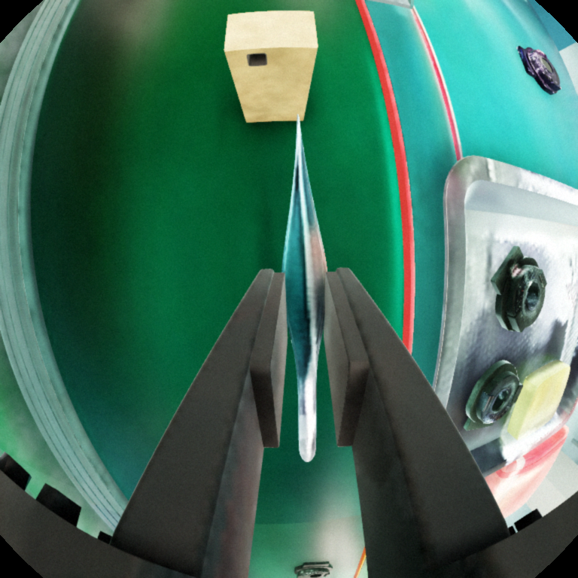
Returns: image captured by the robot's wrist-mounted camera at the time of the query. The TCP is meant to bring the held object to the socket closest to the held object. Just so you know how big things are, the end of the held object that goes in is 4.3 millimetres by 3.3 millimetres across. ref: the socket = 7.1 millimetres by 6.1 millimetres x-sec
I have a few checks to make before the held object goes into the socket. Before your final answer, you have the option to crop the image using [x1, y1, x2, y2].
[160, 0, 390, 230]
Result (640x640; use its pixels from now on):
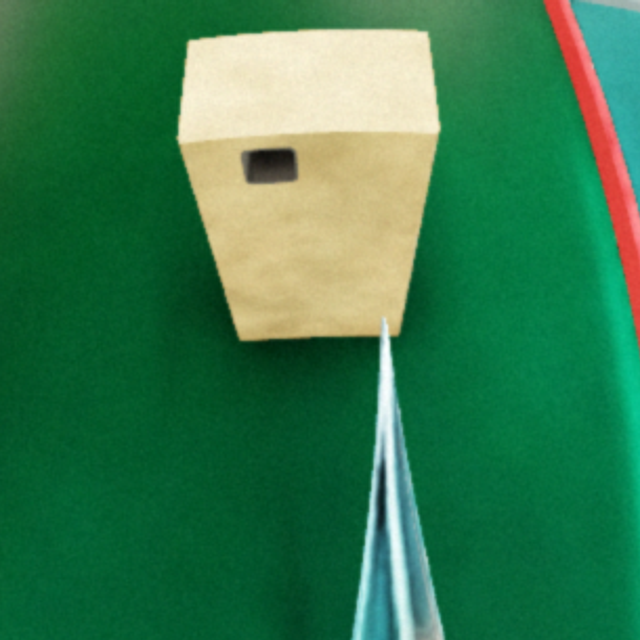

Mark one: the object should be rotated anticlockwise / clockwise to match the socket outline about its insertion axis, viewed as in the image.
clockwise

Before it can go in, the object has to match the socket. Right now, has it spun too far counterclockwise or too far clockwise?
counterclockwise
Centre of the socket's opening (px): (270, 166)

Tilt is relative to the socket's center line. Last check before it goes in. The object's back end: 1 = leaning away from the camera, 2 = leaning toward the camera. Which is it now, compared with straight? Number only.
1
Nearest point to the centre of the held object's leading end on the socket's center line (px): (268, 340)
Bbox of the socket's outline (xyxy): [242, 148, 296, 183]

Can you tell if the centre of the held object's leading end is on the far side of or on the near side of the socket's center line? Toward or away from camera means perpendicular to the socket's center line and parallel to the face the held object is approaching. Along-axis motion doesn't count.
Near side

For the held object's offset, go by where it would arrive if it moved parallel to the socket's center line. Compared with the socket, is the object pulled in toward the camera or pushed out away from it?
Pulled in
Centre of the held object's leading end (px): (384, 322)

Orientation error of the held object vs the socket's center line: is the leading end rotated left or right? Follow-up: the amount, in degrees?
Left, 1°
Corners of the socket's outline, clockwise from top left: (242, 151), (293, 148), (296, 180), (248, 183)
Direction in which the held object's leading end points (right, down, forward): [-0.04, -0.98, -0.21]
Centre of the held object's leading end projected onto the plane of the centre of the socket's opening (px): (374, 145)
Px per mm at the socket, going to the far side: 4.6

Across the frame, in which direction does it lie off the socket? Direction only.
right
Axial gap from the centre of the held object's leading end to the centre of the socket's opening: 27.1 mm
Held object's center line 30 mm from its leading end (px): (396, 585)
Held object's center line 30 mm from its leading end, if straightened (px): (394, 585)
